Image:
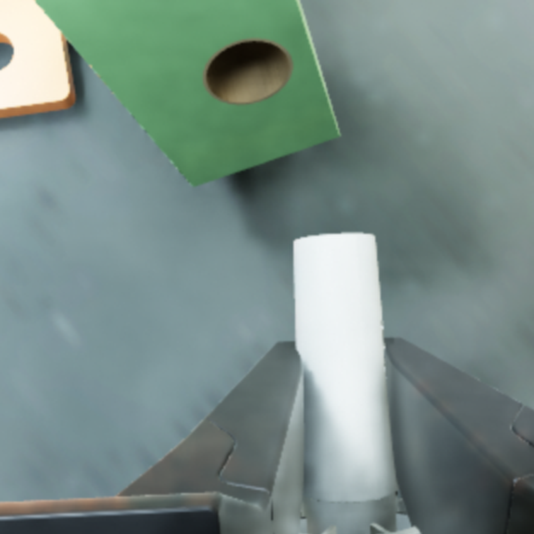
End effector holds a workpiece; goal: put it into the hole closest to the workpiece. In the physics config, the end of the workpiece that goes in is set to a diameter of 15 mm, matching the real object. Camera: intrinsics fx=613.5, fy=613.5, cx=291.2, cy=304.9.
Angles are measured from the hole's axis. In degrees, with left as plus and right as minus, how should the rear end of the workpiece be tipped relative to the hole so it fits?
-11°
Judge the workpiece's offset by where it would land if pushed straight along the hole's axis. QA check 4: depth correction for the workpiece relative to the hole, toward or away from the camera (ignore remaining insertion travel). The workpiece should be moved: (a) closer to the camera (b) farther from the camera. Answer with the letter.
a
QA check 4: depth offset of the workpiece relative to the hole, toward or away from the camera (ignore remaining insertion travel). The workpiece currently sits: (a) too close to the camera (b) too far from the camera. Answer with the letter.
b
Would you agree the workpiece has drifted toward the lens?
No
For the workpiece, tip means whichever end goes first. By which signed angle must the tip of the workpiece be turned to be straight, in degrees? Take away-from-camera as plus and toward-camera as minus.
+19°
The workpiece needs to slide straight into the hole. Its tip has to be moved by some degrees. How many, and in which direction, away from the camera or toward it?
19 degrees, away from the camera.
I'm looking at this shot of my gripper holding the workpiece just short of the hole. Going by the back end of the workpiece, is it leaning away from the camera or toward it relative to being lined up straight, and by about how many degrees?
Away from the camera, 19°
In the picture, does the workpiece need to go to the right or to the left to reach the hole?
It needs to go to the left.
